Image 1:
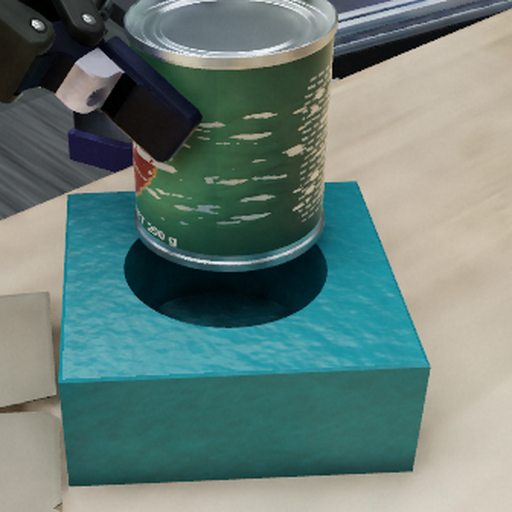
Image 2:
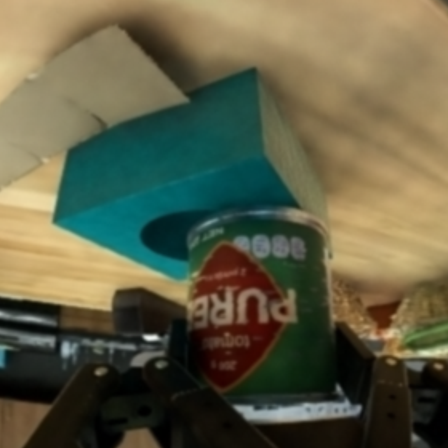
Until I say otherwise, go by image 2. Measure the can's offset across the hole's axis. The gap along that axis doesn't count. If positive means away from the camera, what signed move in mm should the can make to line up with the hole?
+7.6 mm

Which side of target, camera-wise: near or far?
Near.

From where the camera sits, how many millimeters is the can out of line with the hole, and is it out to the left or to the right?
24.2 mm, to the right

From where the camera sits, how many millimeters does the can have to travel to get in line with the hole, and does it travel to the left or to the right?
24.2 mm, to the left
